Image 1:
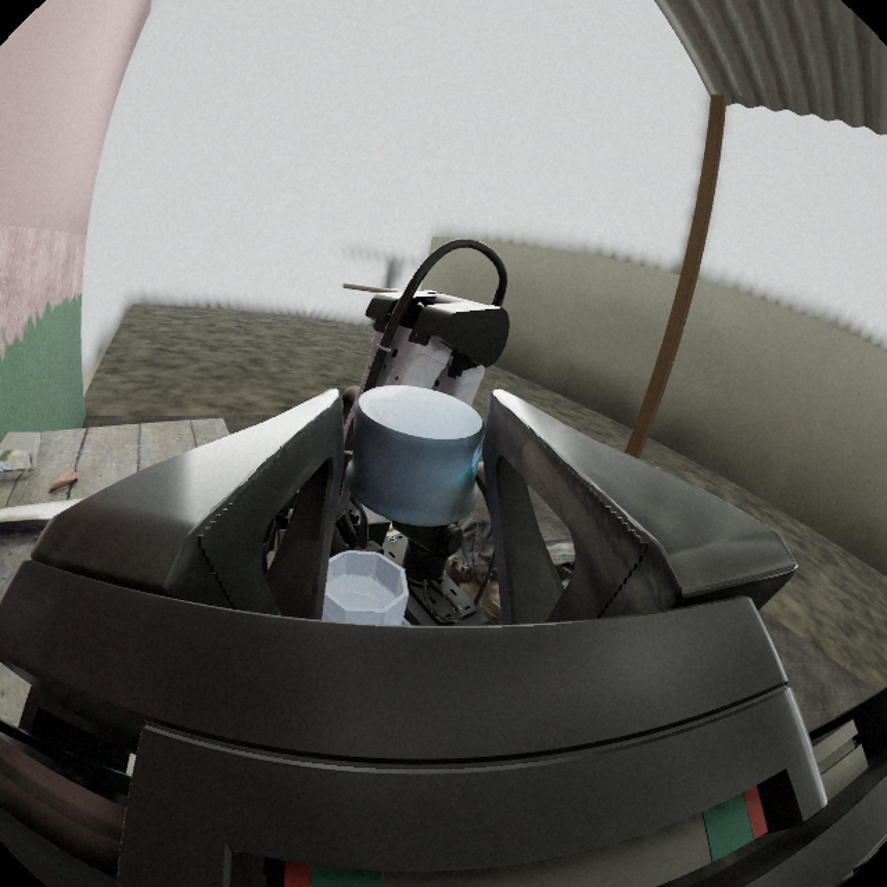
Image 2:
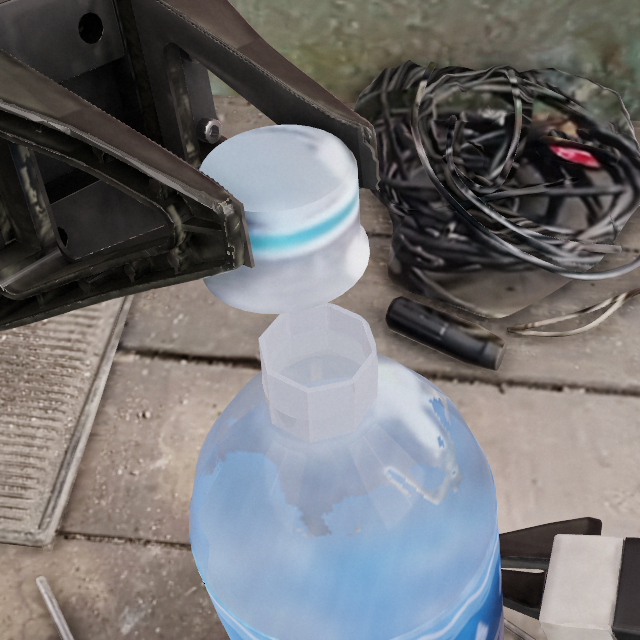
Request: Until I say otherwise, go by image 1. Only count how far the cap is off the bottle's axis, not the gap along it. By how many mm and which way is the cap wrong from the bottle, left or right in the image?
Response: 8.3 mm right

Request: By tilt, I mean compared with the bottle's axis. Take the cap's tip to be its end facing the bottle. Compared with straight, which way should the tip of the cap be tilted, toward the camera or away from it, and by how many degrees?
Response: Toward the camera, 5°

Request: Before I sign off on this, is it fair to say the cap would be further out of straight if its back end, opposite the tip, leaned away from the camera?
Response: No

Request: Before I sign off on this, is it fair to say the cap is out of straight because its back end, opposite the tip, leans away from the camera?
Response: No
